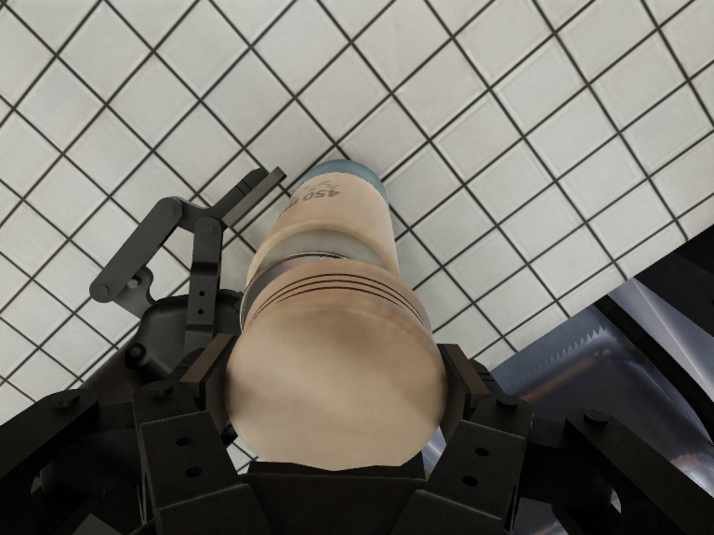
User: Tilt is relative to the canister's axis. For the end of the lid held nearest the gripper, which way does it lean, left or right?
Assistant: right
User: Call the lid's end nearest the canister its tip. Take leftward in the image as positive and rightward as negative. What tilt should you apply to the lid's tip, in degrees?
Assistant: -2°
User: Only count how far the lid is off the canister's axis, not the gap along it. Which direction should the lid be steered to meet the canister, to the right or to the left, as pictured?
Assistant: It should be steered to the left.
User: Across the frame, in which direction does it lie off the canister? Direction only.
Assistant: right
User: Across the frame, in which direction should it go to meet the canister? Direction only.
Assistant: left
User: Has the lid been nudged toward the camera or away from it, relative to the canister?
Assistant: Away from it
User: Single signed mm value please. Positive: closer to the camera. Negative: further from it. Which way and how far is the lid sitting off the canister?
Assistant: -1.8
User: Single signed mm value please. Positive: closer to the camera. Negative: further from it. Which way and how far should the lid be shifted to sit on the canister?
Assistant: 1.8
